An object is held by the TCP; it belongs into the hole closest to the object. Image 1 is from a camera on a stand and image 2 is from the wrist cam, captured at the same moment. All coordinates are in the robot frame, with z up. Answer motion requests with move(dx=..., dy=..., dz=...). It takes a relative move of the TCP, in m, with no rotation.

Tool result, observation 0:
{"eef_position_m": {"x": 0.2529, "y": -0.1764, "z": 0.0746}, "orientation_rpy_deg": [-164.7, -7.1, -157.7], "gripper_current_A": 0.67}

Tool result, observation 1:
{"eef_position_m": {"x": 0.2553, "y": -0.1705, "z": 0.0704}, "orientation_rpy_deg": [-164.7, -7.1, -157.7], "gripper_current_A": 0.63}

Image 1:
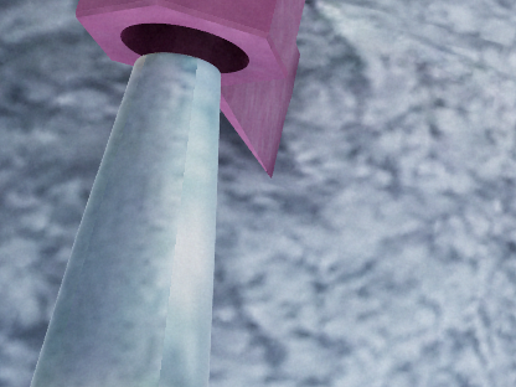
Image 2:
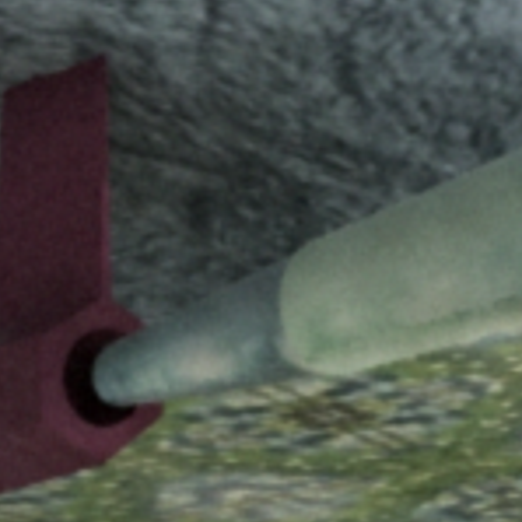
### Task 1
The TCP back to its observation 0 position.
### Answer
move(dx=-0.0024, dy=-0.0059, dz=0.0042)
